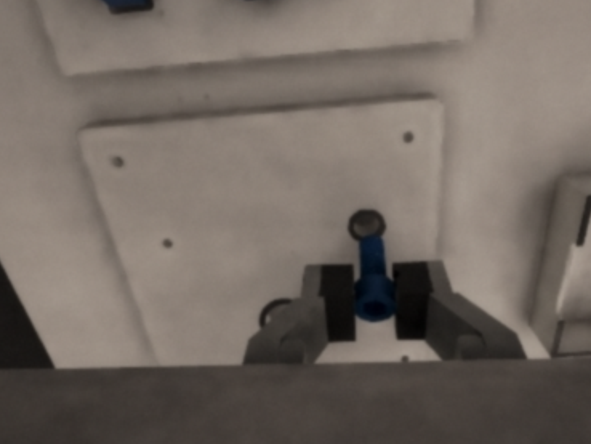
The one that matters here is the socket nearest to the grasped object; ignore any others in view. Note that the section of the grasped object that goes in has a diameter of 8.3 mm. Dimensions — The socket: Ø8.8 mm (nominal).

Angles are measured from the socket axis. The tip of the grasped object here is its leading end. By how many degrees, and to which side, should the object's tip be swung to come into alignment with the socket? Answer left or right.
7.3 degrees, left
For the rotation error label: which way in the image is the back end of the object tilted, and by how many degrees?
Left, 7.3°
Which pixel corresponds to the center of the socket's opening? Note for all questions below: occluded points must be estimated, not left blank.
(366, 226)
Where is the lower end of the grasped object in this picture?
(371, 242)
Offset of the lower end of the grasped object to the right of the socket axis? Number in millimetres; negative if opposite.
0
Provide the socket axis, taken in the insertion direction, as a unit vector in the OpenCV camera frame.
[-0.03, -0.50, 0.87]
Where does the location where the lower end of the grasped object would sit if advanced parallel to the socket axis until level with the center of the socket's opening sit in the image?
(369, 235)
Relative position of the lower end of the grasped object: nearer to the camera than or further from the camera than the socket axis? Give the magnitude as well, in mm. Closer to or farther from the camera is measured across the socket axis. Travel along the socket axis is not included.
Further, 4 mm
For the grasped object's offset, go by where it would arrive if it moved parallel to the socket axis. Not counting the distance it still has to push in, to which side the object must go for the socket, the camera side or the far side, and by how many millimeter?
To the camera side, 4 mm.
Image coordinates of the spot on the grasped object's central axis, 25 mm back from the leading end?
(374, 299)
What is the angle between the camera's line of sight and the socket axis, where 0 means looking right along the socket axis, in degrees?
25.4 degrees
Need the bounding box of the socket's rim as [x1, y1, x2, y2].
[353, 214, 379, 237]
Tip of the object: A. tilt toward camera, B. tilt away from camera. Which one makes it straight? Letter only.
B
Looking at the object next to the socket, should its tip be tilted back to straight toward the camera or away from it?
Its tip should be tilted back away from the camera.
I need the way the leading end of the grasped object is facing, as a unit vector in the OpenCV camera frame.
[0.03, -0.70, 0.71]
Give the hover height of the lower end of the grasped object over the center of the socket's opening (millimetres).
5 mm
